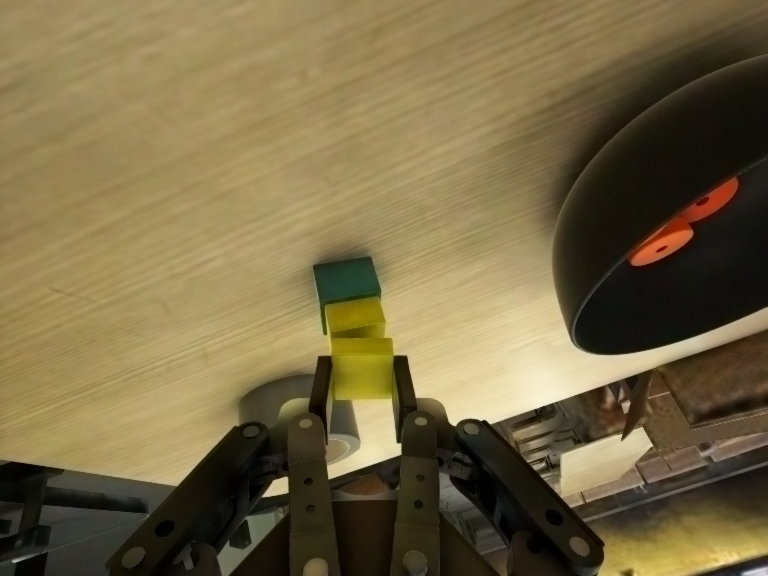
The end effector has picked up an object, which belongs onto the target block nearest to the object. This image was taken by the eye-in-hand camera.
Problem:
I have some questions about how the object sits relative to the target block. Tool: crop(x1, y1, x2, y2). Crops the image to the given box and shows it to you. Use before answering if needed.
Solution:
crop(320, 290, 420, 390)
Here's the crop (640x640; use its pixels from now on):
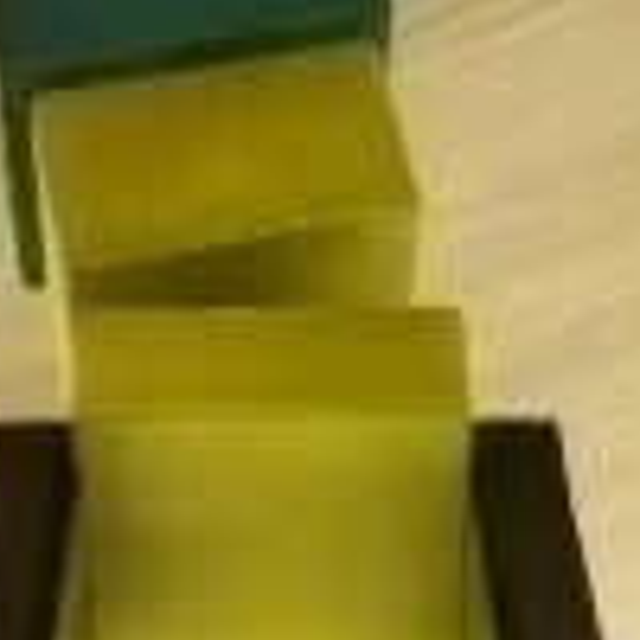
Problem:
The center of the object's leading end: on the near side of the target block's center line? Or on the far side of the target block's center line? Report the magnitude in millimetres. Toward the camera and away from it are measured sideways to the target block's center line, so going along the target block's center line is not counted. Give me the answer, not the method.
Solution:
near side, 5 mm
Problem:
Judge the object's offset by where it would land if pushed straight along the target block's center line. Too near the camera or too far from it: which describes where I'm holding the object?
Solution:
Too near the camera.
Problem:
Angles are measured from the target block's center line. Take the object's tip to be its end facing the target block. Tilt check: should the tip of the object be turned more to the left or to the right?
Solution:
left
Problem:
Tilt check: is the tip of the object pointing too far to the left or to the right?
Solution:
right
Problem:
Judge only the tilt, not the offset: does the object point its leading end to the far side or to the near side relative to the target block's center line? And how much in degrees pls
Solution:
far side, 18 deg
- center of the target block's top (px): (245, 345)
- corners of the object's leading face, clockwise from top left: (78, 302), (466, 298), (452, 592), (99, 597)
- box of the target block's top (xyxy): [62, 208, 429, 470]
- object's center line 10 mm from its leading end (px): (274, 556)
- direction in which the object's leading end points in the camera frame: [-0.04, -0.60, 0.80]
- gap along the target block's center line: 12 mm
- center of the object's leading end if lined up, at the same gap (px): (278, 482)
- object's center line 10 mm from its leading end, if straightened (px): (303, 575)
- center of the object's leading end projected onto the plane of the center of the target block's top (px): (241, 316)
